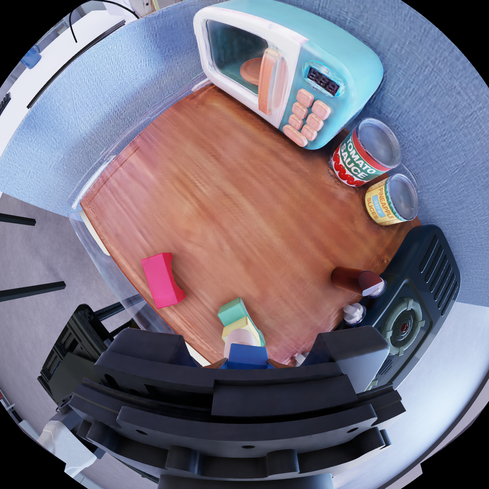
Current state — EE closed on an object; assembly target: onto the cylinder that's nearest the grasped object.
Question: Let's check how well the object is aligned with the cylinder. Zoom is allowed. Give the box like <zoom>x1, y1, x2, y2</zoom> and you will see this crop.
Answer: <zoom>200, 300, 300, 400</zoom>
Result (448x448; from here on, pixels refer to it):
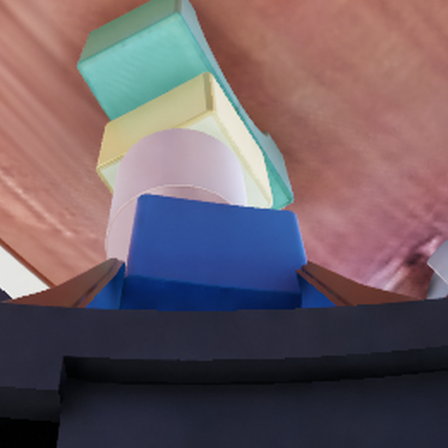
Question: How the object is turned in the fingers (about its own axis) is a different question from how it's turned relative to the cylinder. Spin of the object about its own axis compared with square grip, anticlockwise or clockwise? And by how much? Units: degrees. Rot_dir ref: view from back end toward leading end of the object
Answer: 9° clockwise
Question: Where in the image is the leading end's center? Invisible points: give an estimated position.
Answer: [206, 267]
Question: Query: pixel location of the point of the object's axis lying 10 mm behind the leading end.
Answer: [206, 295]
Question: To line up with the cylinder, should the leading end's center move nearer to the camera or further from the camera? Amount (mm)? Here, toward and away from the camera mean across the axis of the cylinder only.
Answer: 0 mm
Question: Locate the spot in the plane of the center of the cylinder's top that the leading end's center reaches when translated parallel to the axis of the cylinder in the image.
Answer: [205, 246]
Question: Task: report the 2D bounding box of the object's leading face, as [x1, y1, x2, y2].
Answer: [118, 191, 298, 334]
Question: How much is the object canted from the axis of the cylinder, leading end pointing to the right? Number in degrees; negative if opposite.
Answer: 1
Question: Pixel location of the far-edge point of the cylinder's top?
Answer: [180, 307]
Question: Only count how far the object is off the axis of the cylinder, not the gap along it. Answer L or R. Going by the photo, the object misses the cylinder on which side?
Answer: R
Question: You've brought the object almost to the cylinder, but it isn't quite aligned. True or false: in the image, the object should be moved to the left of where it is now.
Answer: True
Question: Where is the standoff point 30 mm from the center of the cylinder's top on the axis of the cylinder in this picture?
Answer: [178, 334]
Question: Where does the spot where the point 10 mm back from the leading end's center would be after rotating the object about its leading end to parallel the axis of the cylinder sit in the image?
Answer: [207, 295]
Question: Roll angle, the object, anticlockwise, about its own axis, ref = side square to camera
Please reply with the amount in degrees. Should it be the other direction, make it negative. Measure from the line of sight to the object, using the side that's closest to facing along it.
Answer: -10
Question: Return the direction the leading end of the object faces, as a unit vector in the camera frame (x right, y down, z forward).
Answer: [-0.01, 0.02, 1.00]
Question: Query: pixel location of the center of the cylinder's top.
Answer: [179, 248]
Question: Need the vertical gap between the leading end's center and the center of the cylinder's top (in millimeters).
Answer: 8
